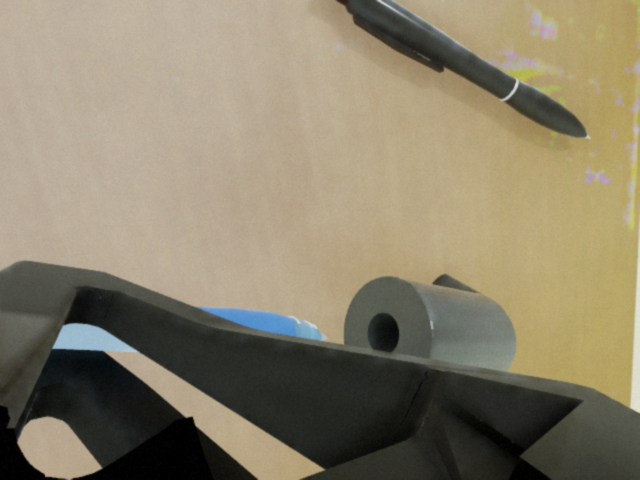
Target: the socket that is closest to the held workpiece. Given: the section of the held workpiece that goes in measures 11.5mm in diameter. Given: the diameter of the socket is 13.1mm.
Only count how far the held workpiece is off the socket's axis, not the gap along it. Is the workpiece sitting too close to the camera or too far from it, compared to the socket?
Too far

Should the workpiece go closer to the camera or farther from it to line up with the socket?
Closer

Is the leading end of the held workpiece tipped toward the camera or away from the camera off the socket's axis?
Away

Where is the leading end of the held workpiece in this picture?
(326, 337)

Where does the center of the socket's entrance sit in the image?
(382, 333)

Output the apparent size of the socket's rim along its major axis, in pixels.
43

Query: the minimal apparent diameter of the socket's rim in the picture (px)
32

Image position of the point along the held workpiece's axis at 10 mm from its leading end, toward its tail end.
(304, 336)

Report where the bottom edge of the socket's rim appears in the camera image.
(382, 355)

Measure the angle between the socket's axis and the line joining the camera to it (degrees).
41

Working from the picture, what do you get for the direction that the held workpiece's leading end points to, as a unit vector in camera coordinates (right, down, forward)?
[0.63, 0.22, 0.74]

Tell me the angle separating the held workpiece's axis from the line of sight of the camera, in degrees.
38

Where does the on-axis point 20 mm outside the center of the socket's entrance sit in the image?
(336, 331)

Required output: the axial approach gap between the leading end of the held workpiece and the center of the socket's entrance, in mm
18.6

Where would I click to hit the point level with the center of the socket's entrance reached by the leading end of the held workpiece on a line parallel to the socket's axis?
(368, 339)
